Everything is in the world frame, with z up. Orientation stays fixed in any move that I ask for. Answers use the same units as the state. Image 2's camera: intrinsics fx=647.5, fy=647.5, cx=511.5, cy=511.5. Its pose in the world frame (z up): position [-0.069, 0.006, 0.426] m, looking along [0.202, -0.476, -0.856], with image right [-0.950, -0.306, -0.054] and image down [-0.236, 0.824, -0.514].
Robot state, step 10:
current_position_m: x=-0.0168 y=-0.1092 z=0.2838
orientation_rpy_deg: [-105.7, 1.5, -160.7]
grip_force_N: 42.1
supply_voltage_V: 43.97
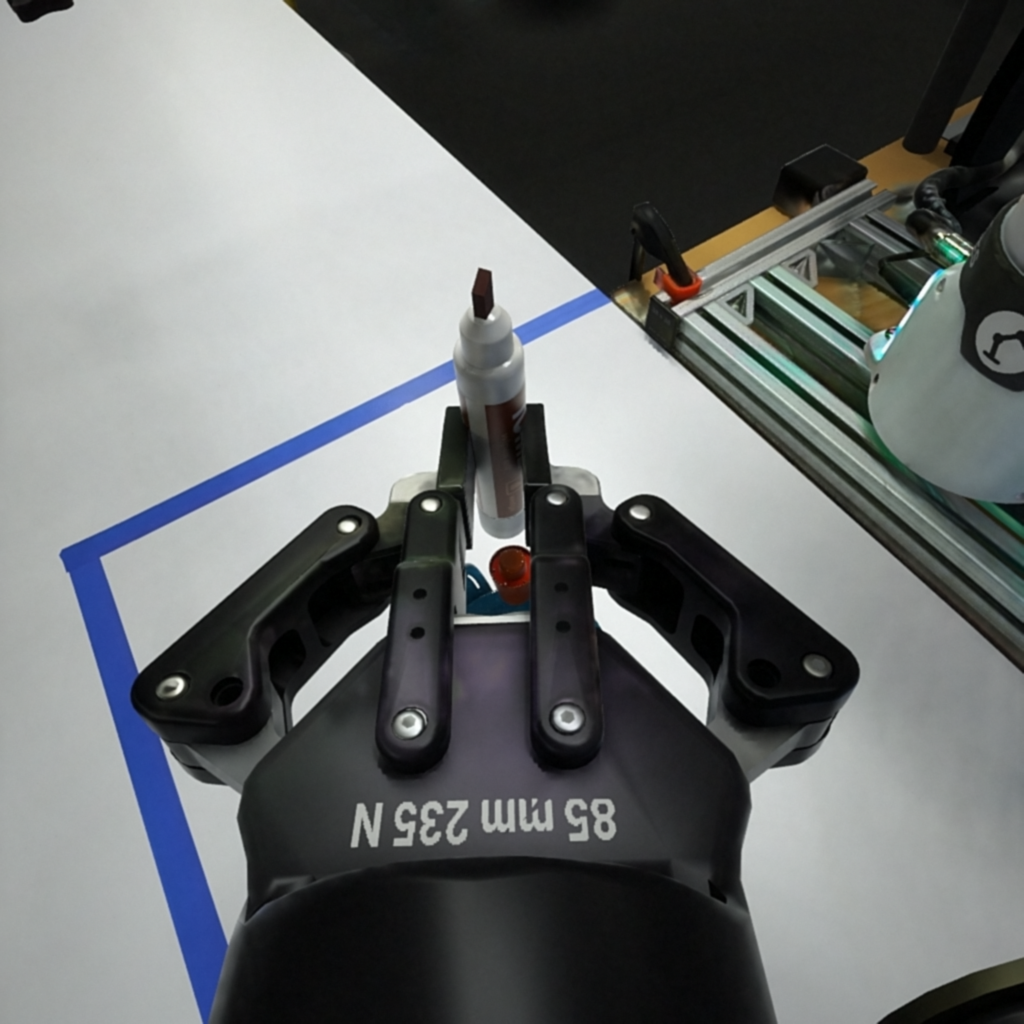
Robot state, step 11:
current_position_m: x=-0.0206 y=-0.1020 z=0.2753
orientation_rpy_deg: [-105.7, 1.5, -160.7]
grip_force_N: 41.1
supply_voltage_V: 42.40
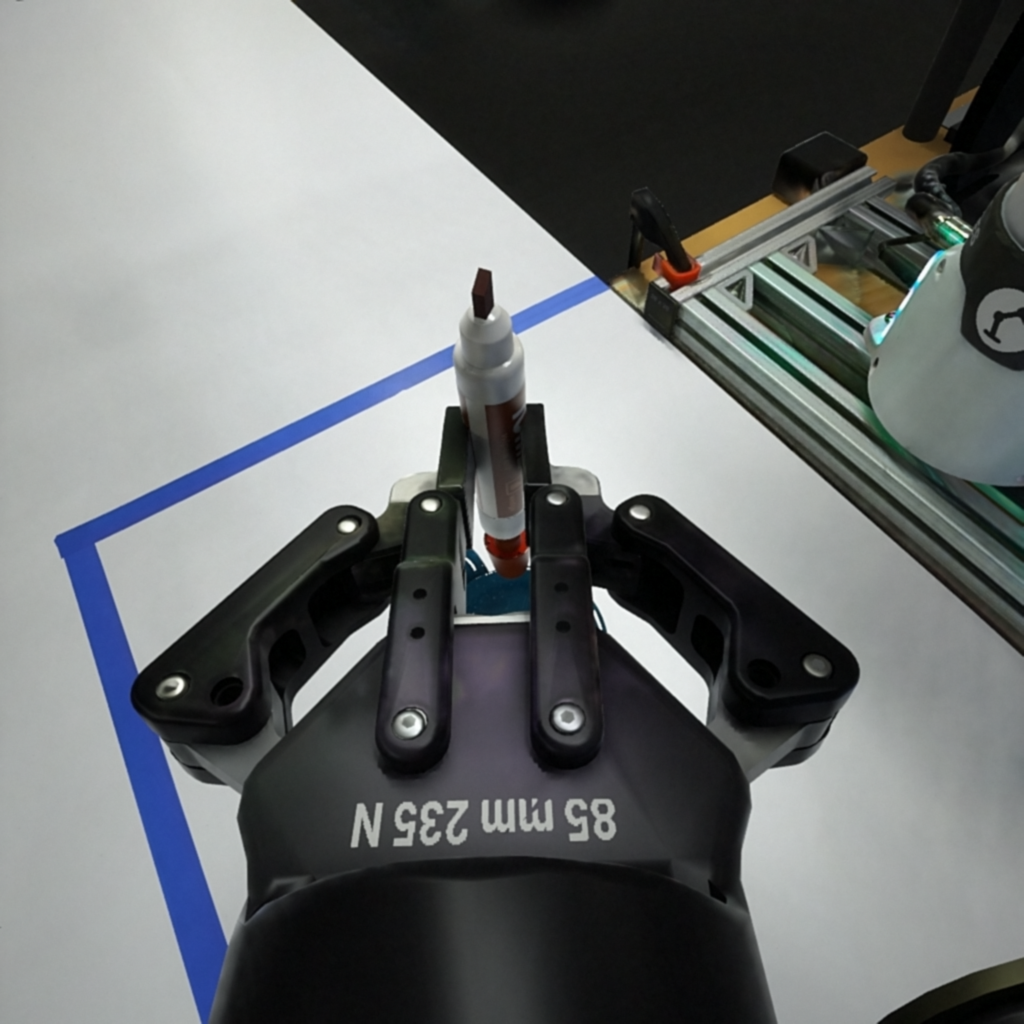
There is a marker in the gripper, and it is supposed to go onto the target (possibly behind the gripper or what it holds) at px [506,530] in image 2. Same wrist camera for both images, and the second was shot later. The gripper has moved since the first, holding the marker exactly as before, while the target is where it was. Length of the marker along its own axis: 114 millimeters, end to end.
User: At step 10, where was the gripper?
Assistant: x=-0.0168 y=-0.1092 z=0.2838

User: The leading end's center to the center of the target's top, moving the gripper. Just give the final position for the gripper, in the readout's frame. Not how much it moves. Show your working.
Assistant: Now at x=-0.0206 y=-0.1020 z=0.2753
Move by x=-0.0003 y=-0.0002 z=-0.0102
x: -0.0206 - 0.0003 = -0.0209
y: -0.1020 - 0.0002 = -0.1022
z: 0.2753 - 0.0102 = 0.2651
Answer: x=-0.0209 y=-0.1022 z=0.2651

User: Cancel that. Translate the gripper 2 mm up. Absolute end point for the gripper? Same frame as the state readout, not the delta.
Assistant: x=-0.0206 y=-0.1020 z=0.2773
